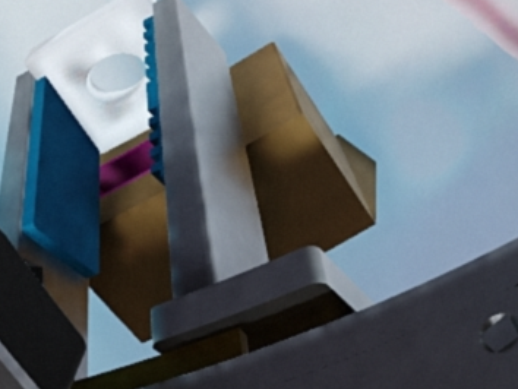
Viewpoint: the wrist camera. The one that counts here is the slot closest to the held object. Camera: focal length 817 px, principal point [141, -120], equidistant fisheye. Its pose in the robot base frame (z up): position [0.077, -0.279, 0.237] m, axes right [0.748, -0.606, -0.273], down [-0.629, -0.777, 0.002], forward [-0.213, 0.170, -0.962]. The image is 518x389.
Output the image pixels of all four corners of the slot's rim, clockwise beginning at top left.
[88, 174], [218, 102], [223, 127], [85, 203]
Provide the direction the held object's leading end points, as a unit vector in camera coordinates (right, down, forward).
[0.54, 0.84, 0.10]
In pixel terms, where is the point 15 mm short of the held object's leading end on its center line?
[117, 72]
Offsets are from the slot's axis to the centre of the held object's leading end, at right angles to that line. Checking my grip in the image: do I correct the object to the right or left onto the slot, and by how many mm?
Left, 4 mm
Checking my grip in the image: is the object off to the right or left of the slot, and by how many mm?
Right, 4 mm
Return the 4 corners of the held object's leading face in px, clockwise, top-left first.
[101, 143], [207, 86], [207, 98], [97, 157]
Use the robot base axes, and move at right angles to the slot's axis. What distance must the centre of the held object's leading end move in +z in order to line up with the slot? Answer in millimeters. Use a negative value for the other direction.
2
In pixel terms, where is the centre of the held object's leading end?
[152, 122]
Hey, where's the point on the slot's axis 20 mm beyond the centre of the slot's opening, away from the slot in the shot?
[105, 90]
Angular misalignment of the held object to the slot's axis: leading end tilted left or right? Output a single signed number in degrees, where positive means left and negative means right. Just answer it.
1
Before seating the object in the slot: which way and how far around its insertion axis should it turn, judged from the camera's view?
counterclockwise 3°
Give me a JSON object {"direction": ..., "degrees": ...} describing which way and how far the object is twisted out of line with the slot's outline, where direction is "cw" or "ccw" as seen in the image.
{"direction": "cw", "degrees": 3}
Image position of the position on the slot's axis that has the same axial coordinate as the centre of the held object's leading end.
[138, 134]
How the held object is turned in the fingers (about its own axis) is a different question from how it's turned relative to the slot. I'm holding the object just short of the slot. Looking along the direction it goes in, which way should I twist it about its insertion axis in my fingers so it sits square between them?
Clockwise
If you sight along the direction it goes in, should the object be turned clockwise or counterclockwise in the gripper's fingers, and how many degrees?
Clockwise, 5 degrees
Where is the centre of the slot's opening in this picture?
[152, 153]
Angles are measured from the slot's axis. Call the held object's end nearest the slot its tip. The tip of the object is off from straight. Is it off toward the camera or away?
toward
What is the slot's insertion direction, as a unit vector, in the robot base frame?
[-0.14, -0.94, -0.31]
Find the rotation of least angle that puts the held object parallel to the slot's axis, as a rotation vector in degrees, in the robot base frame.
[4, -1, 0]
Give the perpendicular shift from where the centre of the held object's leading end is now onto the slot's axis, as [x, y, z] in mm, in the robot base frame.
[-3.8, -0.1, 2.1]
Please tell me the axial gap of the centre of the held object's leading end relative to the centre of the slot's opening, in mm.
6
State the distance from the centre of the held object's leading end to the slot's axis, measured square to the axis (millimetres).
4
